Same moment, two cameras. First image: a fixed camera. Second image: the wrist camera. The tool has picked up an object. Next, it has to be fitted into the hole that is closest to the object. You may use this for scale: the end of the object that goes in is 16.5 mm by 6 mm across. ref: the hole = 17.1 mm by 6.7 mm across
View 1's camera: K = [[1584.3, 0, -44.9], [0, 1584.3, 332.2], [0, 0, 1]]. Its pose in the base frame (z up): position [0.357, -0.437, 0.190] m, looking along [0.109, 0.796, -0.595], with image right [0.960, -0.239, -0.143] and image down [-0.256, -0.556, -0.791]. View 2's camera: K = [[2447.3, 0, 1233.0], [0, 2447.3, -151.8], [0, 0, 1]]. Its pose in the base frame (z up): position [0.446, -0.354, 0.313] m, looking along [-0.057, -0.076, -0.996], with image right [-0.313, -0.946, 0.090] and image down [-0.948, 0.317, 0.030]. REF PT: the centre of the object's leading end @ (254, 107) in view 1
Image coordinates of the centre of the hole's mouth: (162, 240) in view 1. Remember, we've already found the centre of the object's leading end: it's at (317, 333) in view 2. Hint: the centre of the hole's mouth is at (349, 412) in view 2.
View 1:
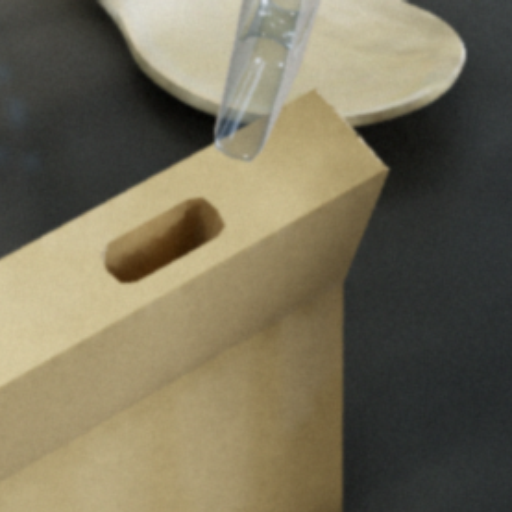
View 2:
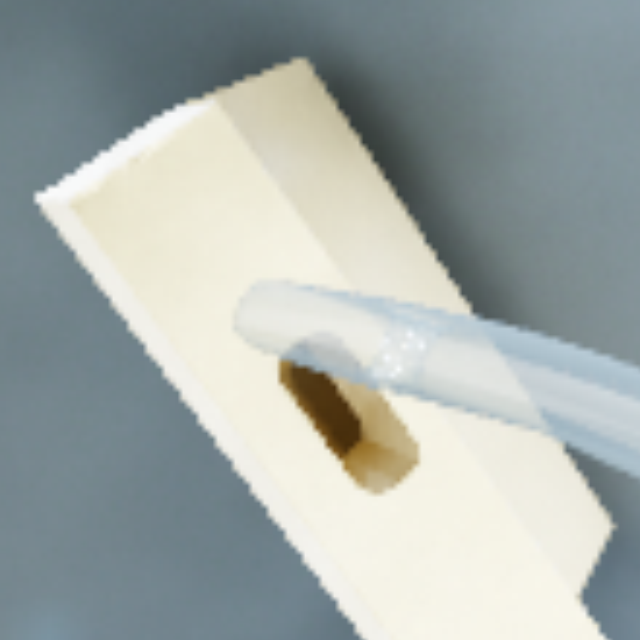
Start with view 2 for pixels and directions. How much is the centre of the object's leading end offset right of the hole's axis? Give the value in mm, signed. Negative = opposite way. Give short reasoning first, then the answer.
Leading end at (317, 333), hole at (349, 412)
Gap along the axis ≈ 20.2 mm
Pushed straight in, it lands at (277, 321)
Its miss has a component of 77.2 px left
Scale that way ≈ 11.11 px/mm
Offset = 77.2 / 11.11 = 6.9 mm
Final answer: -6.9
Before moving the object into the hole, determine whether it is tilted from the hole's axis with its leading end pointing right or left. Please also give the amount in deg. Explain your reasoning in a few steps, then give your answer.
Leading end at (317, 333)
50 mm back along its center line: (550, 382)
If it were straight, that would be at (450, 371)
The difference has a component of 102.2 px right
At about 14.38 px/mm, that's 102.2 / 14.38 = 7.1 mm
Its tail end leans asin(7.1 / 50) = 8° that way, so its leading end points left
Final answer: Left, 8 degrees
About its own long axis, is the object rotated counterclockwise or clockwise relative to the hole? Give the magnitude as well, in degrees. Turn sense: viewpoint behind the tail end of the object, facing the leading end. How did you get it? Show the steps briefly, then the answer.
Across its leading end, its midline runs from (304, 362) to (329, 303)
Matched to the hole, that would run from (290, 352) to (343, 313)
So it's rolled about 33° counterclockwise
Final answer: Counterclockwise, 33 degrees
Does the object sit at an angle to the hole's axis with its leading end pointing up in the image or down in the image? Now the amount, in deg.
Up, 1 degree
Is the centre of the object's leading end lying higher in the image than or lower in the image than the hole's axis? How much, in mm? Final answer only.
Higher, 8.8 mm
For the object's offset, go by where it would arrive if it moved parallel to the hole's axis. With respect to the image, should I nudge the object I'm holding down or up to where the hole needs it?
down
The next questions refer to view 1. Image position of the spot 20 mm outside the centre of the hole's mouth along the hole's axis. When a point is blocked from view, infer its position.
(179, 153)
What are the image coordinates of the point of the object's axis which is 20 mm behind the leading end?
(278, 21)
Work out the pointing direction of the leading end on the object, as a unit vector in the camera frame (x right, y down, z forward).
[0.05, 0.33, 0.94]
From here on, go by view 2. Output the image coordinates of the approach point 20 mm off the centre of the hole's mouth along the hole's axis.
(394, 431)
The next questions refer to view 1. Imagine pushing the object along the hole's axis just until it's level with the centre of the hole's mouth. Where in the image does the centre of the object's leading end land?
(232, 198)
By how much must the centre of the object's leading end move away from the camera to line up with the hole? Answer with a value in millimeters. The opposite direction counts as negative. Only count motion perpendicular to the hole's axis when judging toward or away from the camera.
-8.3
